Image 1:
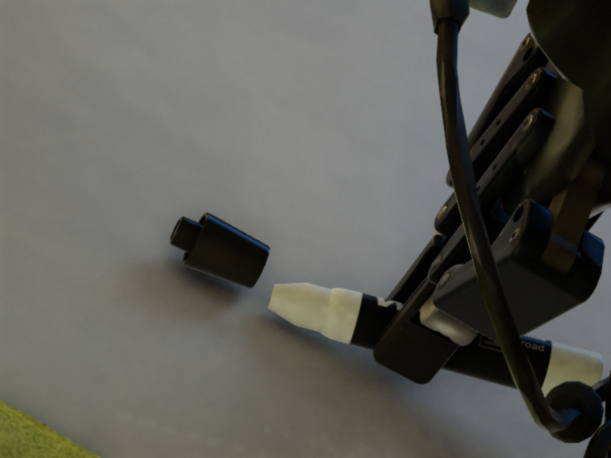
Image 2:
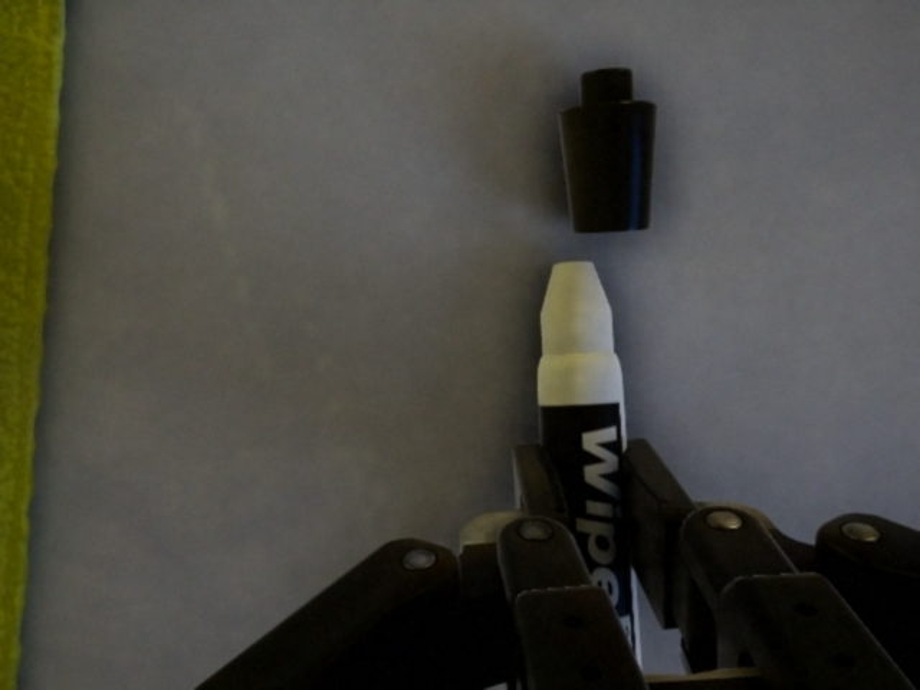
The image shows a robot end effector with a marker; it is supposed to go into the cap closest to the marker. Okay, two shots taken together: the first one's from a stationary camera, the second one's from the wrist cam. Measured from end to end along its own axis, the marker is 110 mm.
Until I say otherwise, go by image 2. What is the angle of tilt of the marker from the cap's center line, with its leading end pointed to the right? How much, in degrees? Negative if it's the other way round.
-1
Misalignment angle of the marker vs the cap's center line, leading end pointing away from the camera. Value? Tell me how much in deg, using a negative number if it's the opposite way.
+12
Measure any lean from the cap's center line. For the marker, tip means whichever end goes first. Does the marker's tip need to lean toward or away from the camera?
It needs to lean toward the camera.
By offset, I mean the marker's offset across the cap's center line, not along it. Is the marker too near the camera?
No
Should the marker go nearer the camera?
Yes
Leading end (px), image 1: (270, 296)
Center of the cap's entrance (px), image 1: (259, 267)
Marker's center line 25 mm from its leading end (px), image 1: (345, 315)
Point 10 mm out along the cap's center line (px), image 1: (286, 279)
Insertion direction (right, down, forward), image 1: [-0.90, -0.41, -0.16]
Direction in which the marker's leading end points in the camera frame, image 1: [-0.97, -0.26, -0.03]
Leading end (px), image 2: (573, 264)
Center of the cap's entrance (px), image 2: (611, 229)
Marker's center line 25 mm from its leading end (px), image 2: (579, 385)
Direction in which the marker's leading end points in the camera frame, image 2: [-0.05, -1.00, 0.05]
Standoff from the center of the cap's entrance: 6.8 mm
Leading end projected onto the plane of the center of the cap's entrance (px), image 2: (571, 231)
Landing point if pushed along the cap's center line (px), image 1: (252, 287)
